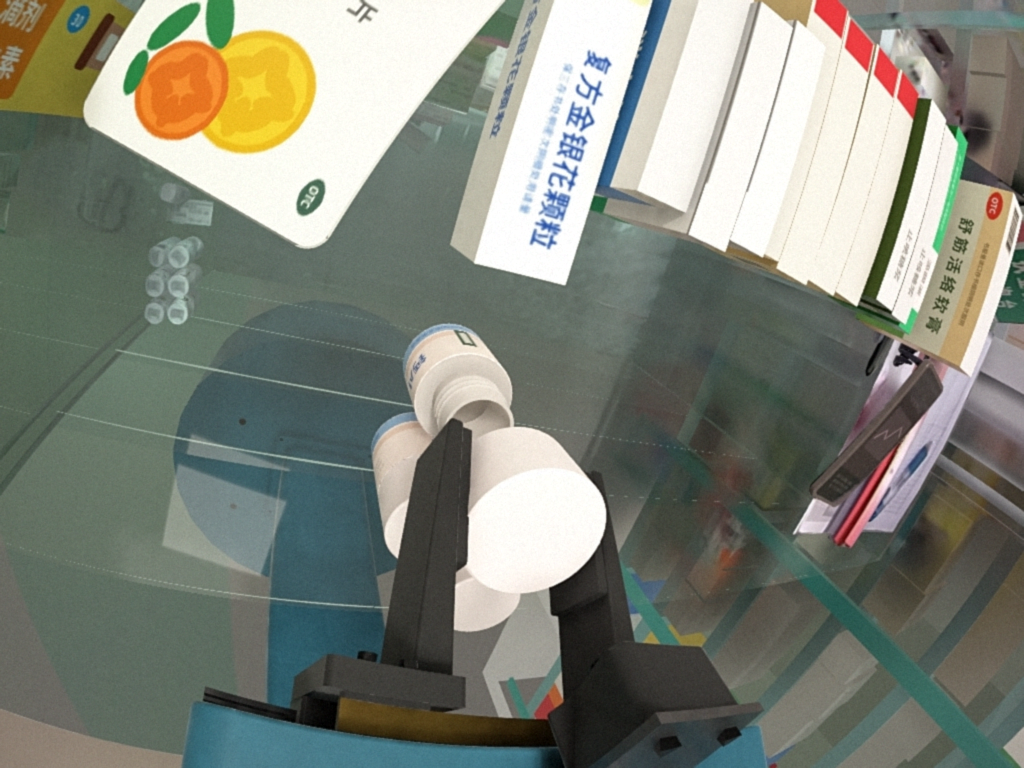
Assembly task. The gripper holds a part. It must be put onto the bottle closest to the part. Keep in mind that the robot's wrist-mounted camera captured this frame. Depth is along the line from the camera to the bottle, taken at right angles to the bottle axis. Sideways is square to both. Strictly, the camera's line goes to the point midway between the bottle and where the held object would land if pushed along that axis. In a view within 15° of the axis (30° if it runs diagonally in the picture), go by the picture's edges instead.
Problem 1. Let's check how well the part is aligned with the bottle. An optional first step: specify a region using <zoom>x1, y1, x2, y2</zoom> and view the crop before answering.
<zoom>400, 370, 620, 590</zoom>
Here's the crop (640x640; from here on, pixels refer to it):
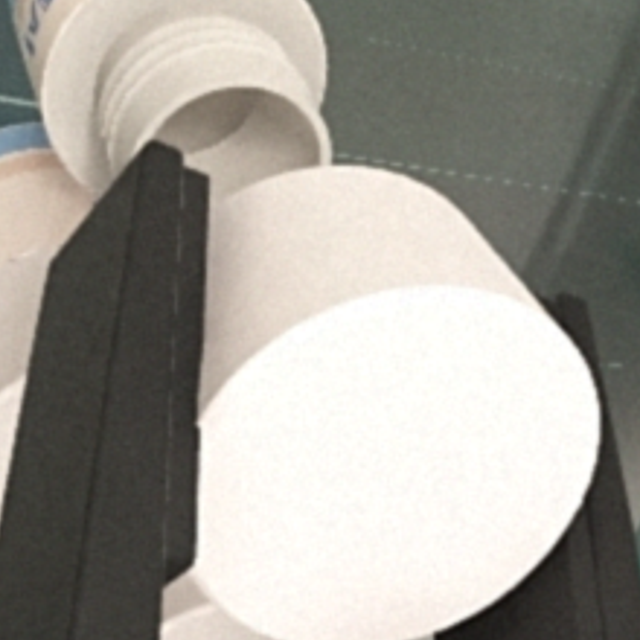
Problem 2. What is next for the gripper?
Tilt the part's back end 6 degrees away from the camera, pivoting on its leading end. Then slide it straight on.
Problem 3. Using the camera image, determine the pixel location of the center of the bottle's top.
(231, 171)
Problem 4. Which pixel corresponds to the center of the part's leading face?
(316, 341)
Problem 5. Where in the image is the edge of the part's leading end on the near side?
(235, 191)
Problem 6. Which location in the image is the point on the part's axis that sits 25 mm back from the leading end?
(392, 479)
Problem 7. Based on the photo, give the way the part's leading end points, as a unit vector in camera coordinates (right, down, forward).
[-0.28, -0.32, 0.90]
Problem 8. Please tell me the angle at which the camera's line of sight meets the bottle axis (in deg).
33 degrees
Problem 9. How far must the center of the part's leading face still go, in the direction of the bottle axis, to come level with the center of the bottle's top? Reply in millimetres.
35 mm
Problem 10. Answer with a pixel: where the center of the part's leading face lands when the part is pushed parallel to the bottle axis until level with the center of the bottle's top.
(228, 177)
